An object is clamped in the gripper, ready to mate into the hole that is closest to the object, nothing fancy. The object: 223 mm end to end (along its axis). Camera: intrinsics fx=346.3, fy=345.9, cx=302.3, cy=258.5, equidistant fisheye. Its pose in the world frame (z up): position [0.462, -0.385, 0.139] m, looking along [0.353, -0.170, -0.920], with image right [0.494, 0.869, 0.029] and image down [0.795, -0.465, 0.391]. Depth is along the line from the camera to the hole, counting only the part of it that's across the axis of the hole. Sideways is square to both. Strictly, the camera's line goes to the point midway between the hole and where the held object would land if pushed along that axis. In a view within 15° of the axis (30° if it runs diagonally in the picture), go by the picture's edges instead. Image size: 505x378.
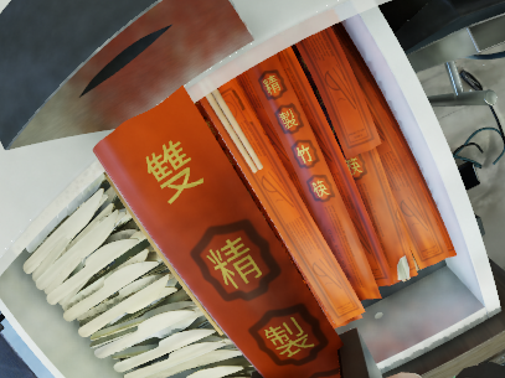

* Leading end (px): (132, 115)
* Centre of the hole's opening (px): (122, 60)
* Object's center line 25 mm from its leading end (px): (189, 204)
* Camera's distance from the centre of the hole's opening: 9.1 cm
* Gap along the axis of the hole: 0.0150 m
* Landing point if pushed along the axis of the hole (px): (103, 66)
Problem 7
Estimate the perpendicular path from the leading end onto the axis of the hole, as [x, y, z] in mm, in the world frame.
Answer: [0.0, 3.2, -4.6]
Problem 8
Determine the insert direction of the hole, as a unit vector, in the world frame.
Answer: [-1.00, 0.00, 0.00]
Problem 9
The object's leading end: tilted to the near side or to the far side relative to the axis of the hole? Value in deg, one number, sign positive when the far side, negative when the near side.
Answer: -4
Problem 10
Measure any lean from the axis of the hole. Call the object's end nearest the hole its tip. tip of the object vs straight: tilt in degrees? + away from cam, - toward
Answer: -4°
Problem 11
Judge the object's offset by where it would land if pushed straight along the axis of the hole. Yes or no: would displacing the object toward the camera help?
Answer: No
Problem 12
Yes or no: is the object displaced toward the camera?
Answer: Yes
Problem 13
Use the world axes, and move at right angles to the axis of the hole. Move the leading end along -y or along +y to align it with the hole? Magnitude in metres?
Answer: 0.0032 m +y
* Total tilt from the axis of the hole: 4 degrees
